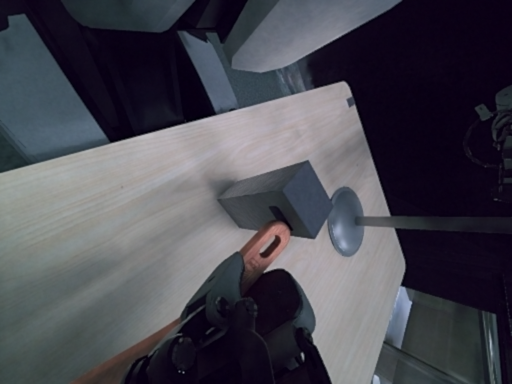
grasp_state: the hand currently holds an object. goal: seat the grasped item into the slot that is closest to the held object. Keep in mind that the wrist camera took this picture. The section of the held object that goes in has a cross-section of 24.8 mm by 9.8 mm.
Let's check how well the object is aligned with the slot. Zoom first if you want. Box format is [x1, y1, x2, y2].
[240, 200, 340, 300]
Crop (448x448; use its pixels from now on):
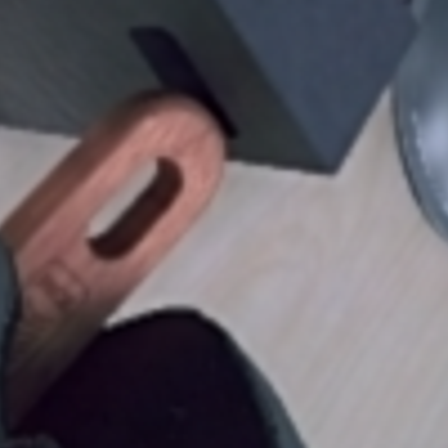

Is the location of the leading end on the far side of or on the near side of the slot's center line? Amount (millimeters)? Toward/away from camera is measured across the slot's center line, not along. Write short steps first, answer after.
Leading end at (202, 110), slot at (182, 83)
Gap along the axis ≈ 1.9 mm
Pushed straight in, it lands at (207, 103)
Its miss has a component of 0.9 px to the far side
Scale that way ≈ 2.67 px/mm
Offset = 0.9 / 2.67 = 0.3 mm
Answer: 0.3 mm to the far side

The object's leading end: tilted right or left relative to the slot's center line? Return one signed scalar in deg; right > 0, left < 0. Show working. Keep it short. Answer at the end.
Leading end at (202, 110)
30 mm back along its center line: (84, 237)
If it were straight, that would be at (104, 245)
The difference has a component of 20.2 px left
At about 6.24 px/mm, that's 20.2 / 6.24 = 3.2 mm
Its back end leans asin(3.2 / 30) = 6° that way, so its leading end points right
Answer: 6

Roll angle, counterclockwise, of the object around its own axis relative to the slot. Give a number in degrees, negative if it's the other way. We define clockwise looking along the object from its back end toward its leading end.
-2

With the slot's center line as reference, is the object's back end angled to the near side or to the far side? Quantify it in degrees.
17° to the far side

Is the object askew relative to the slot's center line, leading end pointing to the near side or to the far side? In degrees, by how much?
17° to the near side
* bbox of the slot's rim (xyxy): [128, 25, 239, 138]
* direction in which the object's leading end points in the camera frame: [0.71, -0.68, 0.21]
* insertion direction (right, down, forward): [0.61, -0.62, 0.50]
